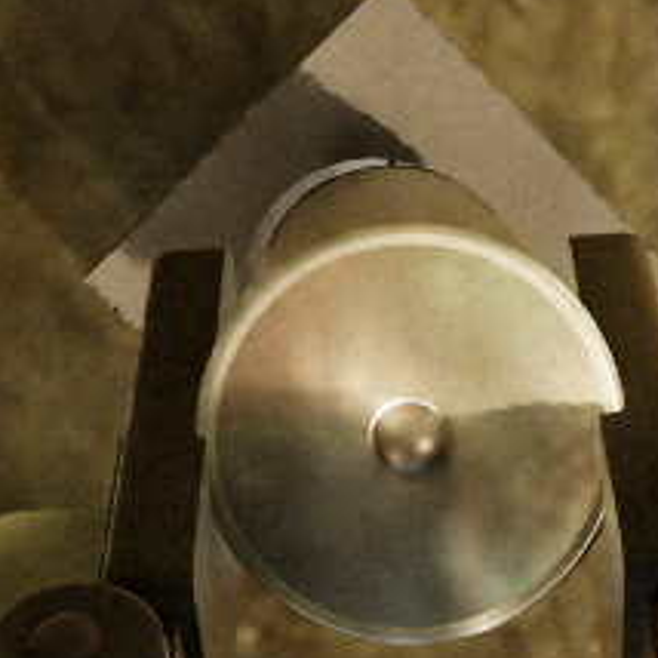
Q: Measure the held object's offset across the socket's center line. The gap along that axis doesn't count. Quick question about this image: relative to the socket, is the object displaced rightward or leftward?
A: It's displaced rightward.
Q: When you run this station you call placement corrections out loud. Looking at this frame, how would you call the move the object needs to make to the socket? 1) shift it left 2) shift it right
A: 1
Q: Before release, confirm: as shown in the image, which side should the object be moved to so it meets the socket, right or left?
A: Left
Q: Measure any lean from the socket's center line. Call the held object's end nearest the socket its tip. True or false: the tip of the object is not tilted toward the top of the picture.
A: False
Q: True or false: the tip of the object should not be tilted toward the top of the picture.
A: True
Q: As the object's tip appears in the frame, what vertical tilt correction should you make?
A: Tip tilted down
